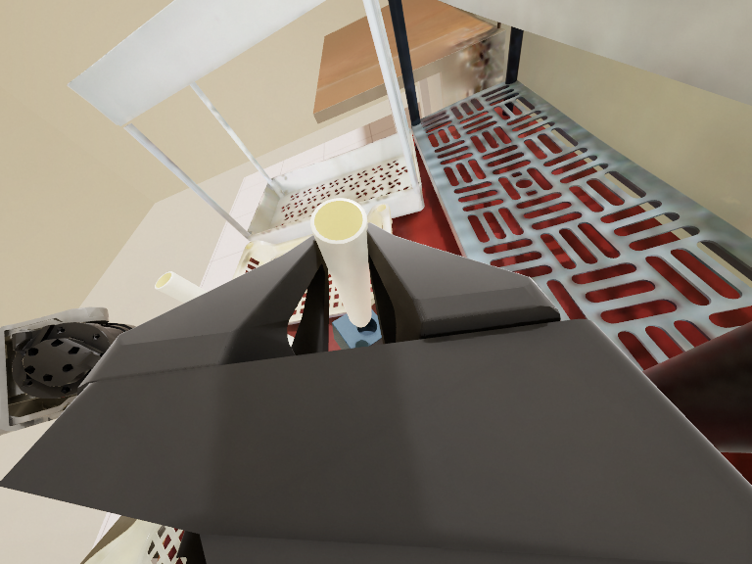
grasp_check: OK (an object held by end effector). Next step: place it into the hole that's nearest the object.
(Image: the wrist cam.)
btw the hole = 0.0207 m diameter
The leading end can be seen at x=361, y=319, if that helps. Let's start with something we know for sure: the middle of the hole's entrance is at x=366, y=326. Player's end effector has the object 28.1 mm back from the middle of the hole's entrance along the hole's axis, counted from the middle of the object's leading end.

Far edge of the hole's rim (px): x=367, y=316
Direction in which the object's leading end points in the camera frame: [0.00, 0.39, 0.92]
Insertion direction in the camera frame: [-0.08, 0.60, 0.79]
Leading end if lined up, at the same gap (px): x=368, y=312
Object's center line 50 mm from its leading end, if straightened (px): x=363, y=286
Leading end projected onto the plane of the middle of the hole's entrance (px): x=360, y=332
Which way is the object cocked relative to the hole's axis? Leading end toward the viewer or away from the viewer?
Away
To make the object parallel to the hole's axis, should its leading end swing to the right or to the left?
Left
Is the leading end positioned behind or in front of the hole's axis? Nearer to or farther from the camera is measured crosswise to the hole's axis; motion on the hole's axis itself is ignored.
In front
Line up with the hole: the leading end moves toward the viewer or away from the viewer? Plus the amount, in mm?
Away, 7.8 mm
